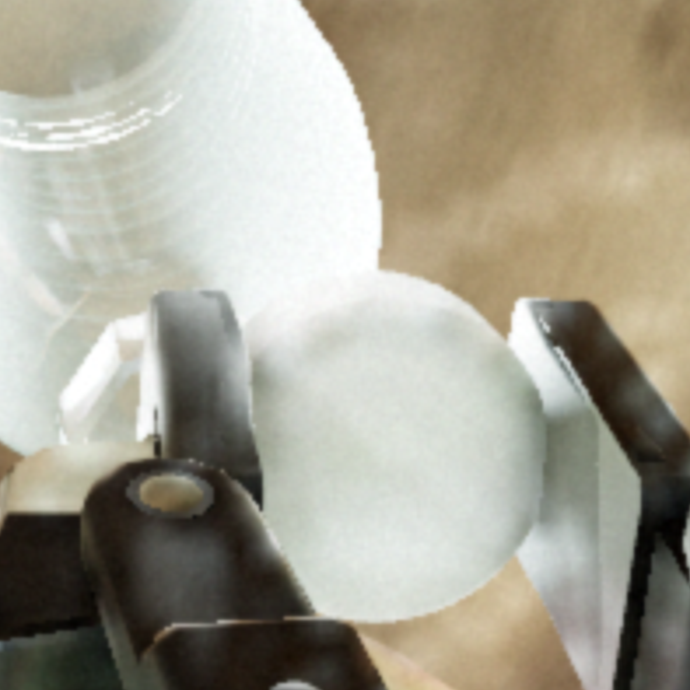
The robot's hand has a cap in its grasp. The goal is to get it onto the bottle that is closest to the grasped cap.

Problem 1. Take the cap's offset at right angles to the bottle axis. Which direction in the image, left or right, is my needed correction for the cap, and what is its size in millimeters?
Left, 15.3 mm

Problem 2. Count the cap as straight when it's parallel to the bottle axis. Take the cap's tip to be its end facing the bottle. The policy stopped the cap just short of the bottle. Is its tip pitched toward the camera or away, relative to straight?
Its tip is pitched away from the camera.

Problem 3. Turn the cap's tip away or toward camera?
toward

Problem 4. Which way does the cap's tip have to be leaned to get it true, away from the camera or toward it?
Toward

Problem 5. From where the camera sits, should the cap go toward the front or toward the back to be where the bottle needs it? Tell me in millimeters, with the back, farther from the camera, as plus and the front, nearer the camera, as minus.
+0.7 mm

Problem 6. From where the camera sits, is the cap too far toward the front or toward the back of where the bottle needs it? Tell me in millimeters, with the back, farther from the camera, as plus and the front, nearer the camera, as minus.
-0.7 mm
